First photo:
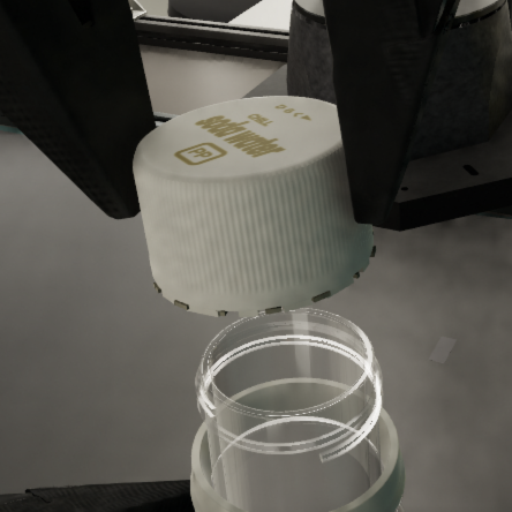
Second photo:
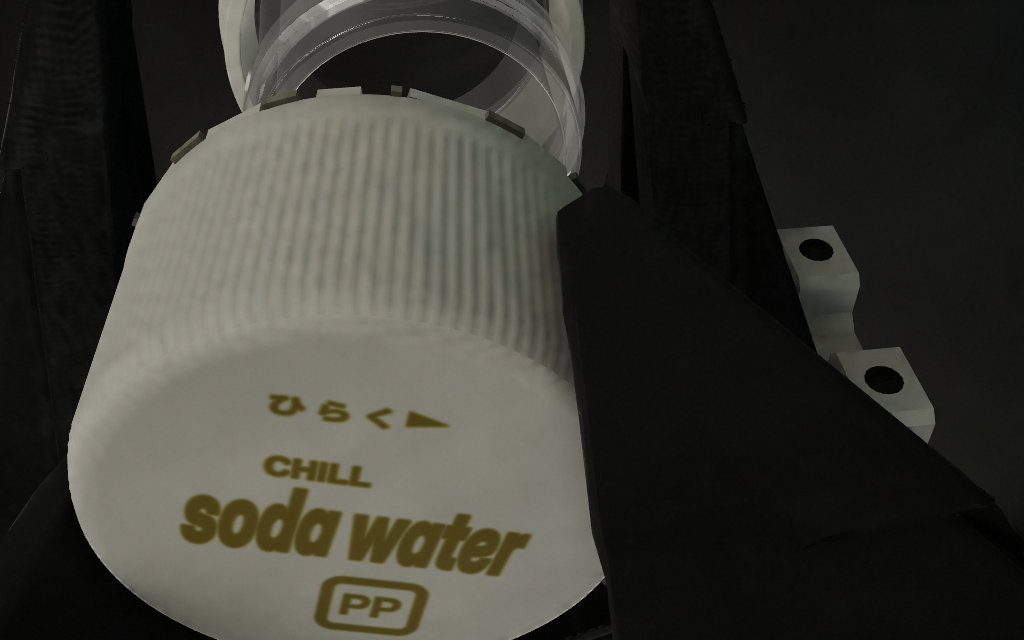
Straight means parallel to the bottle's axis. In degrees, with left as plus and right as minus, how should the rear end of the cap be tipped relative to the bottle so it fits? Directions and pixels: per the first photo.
-3°
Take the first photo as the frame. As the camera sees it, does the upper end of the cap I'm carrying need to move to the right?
Yes
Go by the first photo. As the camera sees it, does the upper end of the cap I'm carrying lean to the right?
No
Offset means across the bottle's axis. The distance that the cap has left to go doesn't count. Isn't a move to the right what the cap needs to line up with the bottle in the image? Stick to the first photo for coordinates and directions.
Yes
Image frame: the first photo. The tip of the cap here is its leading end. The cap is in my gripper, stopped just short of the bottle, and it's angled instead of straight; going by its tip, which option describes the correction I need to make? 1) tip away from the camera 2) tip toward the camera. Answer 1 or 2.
1
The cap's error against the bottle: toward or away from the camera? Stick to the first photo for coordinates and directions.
Away
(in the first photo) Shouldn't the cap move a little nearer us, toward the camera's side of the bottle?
Yes
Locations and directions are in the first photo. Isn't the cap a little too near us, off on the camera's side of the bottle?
No
